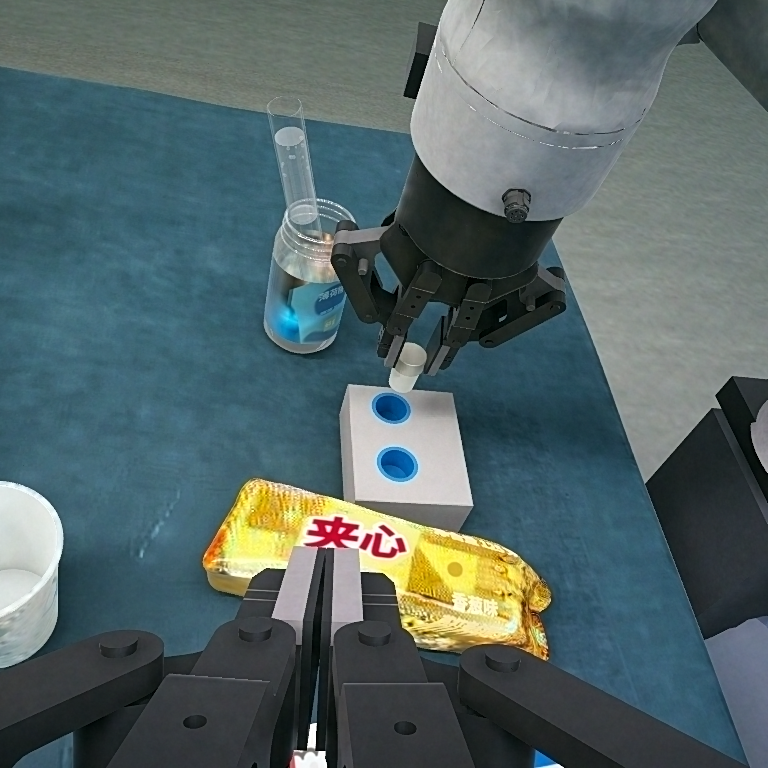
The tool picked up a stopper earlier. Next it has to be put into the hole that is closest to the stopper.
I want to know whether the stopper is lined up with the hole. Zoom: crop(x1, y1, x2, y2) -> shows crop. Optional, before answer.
crop(320, 330, 460, 470)
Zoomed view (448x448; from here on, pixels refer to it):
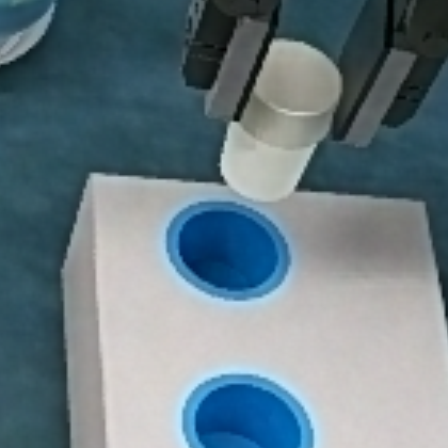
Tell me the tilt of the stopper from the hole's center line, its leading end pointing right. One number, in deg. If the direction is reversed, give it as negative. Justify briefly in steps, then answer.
Leading end at x=257, y=173
30 mm back along its center line: x=294, y=75
If it were straight, that would be at x=293, y=75
The difference has a component of 0.5 px right
At about 5.02 px/mm, that's 0.5 / 5.02 = 0.1 mm
Its top leans asin(0.1 / 30) = 0° that way
Final answer: 0
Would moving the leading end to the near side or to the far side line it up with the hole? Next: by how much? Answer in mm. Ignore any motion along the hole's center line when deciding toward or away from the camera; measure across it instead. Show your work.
Leading end at x=257, y=173, hole at x=228, y=249
Gap along the axis ≈ 29.6 mm
Pushed straight in, it lands at x=225, y=260
Its miss has a component of 11.3 px to the near side
Scale that way ≈ 3.44 px/mm
Offset = 11.3 / 3.44 = 3.3 mm
Final answer: 3.3 mm to the far side
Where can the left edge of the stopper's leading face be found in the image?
x=220, y=159
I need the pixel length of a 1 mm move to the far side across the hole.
3.4
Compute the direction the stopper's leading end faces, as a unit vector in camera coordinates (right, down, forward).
[-0.22, 0.65, 0.73]
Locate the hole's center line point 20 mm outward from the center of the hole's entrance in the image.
x=249, y=190
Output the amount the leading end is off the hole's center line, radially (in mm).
3.3
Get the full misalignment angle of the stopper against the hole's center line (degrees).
0
